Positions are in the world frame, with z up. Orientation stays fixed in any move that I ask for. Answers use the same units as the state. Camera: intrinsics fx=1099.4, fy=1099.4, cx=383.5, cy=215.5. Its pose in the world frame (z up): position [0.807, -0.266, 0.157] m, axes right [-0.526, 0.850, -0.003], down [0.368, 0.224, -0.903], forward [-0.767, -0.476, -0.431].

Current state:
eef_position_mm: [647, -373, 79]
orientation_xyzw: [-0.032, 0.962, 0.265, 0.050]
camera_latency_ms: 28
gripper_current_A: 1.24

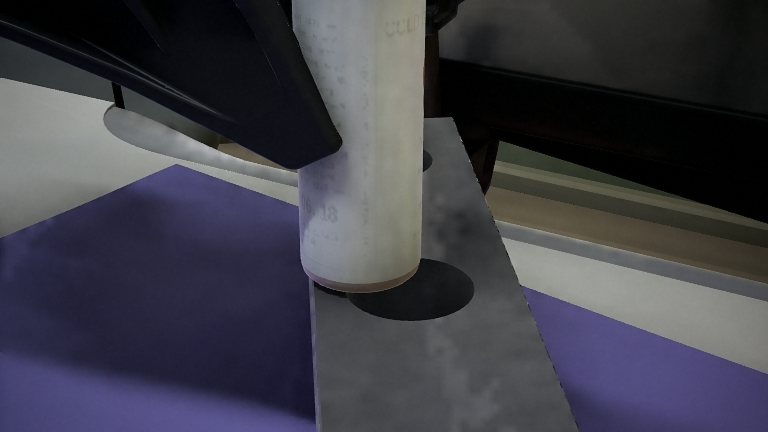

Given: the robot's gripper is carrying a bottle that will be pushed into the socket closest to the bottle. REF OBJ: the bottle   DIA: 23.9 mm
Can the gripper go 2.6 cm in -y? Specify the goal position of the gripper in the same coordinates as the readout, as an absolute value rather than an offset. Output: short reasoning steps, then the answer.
Now at [647, -373, 79]
Move by [0, -26, 0]
x: 647 + 0 = 647
y: -373 - 26 = -399
z: 79 + 0 = 79
Final answer: [647, -399, 79]
